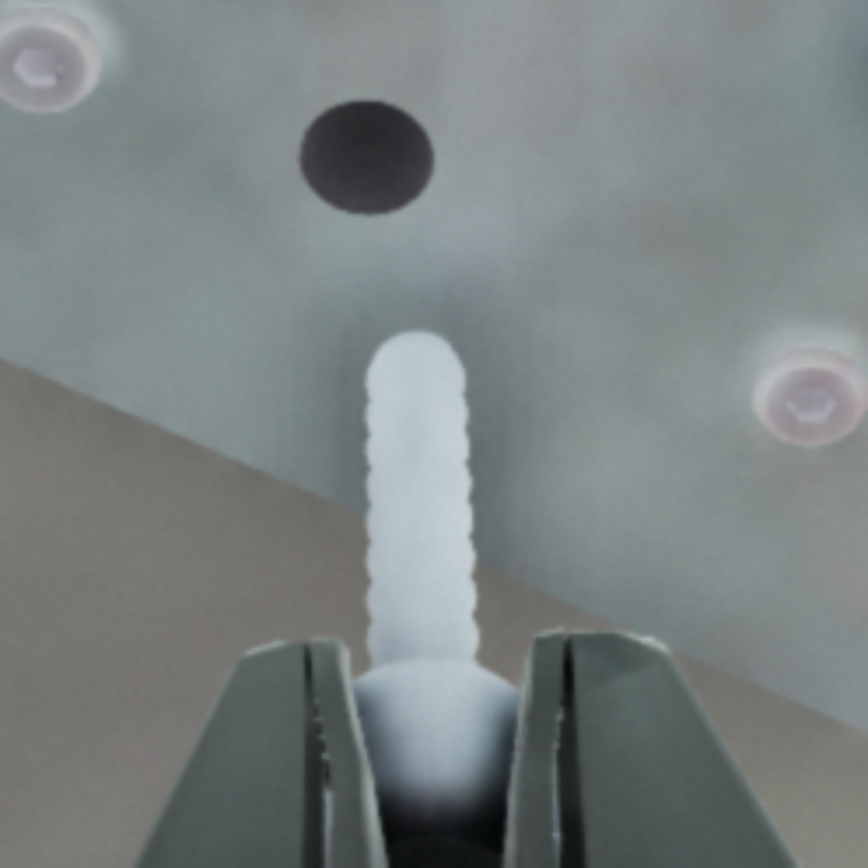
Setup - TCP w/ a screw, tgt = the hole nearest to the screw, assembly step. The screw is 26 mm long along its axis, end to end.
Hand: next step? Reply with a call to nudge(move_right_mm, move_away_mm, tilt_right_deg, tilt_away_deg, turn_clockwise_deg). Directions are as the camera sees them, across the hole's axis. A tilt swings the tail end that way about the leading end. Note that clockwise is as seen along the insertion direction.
nudge(-2.6, -7.2, -4, 1, 0)
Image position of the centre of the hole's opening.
x=366, y=158
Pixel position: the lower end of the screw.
x=415, y=365
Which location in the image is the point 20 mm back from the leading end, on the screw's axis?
x=426, y=770
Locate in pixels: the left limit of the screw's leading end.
x=365, y=362
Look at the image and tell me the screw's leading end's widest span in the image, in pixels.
100 px
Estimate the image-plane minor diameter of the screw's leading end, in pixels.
81 px
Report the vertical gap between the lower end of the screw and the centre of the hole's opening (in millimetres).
2.4 mm
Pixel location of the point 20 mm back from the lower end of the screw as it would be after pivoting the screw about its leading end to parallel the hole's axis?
x=380, y=771
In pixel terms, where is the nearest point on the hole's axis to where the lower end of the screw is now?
x=362, y=195
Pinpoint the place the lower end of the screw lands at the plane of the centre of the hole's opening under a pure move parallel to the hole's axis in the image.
x=418, y=326
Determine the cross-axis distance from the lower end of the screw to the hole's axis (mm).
7.7 mm
